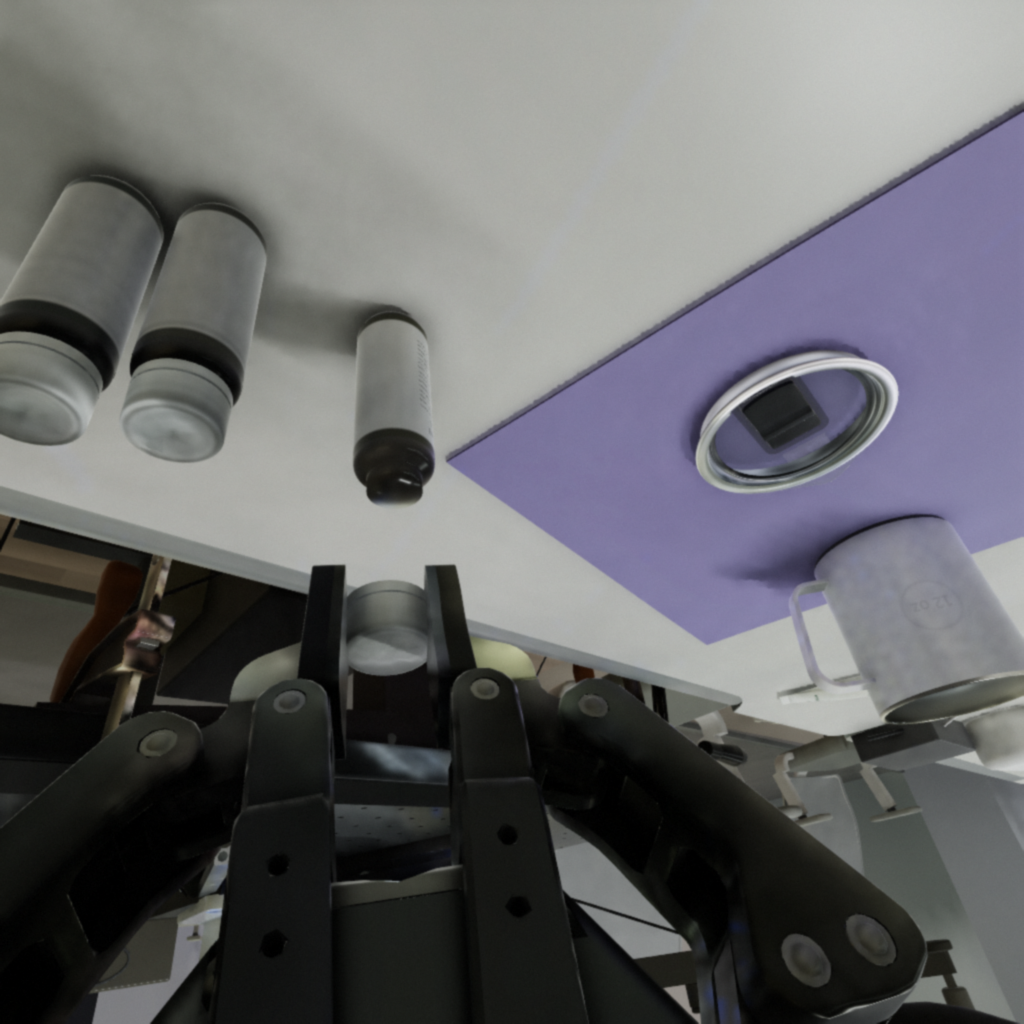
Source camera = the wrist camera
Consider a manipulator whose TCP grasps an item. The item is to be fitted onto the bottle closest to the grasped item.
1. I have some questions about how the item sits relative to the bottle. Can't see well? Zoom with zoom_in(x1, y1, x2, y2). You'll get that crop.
zoom_in(270, 390, 550, 670)
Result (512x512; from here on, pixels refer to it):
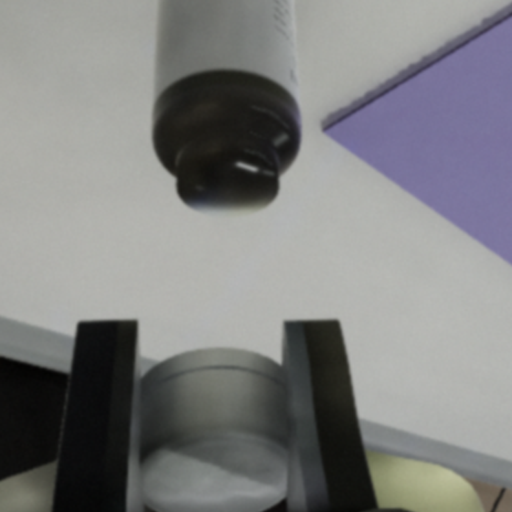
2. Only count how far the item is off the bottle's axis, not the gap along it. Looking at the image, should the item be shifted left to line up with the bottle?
No
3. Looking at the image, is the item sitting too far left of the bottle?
Yes
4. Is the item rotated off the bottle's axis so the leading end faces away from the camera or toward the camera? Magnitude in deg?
Away, 10°
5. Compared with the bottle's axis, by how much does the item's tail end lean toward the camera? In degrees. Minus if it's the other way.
10
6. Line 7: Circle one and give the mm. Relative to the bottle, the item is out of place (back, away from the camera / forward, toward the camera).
Forward, toward the camera, 3.8 mm
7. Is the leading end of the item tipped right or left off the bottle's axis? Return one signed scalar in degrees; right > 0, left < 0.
-1
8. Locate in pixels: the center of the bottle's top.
[228, 187]
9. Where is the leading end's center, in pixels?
[215, 395]
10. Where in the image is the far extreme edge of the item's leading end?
[216, 440]
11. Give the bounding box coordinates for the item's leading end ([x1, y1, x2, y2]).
[133, 345, 294, 441]
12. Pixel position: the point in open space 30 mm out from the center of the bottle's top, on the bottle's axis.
[230, 355]
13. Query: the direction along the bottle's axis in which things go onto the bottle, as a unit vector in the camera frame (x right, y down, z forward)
[-0.12, -0.82, 0.57]
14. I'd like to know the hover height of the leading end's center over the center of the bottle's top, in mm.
38.1 mm
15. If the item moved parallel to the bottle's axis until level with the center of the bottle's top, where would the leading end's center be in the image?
[214, 173]
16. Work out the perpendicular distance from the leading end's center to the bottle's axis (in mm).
4.3 mm
